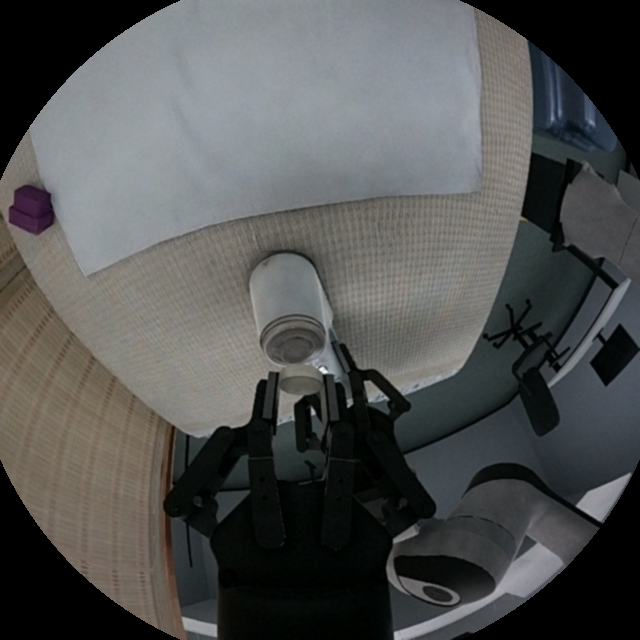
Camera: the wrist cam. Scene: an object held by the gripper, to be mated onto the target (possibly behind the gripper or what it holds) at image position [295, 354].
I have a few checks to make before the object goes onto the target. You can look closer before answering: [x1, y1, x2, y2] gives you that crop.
[250, 300, 350, 400]
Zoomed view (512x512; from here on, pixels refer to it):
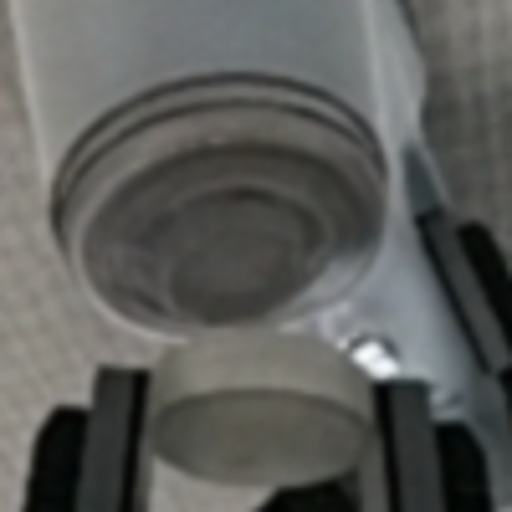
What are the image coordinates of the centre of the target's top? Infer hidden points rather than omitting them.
(233, 280)
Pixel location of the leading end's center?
(259, 388)
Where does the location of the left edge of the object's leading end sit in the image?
(148, 390)
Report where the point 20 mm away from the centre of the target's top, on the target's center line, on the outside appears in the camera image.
(251, 384)
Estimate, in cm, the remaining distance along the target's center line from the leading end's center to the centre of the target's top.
2.85 cm
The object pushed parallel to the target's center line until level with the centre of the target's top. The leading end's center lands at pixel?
(232, 231)
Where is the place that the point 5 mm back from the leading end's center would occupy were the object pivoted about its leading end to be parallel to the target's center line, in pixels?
(265, 418)
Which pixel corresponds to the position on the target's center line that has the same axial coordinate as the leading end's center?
(260, 433)
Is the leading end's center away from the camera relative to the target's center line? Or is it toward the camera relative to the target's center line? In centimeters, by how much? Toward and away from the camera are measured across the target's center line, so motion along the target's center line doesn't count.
1.13 cm toward
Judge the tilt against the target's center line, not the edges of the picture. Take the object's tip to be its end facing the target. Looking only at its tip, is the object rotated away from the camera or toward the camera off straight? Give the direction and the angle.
Toward the camera, 4.7°
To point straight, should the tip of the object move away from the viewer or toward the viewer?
away
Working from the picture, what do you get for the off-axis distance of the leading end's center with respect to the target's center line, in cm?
1.14
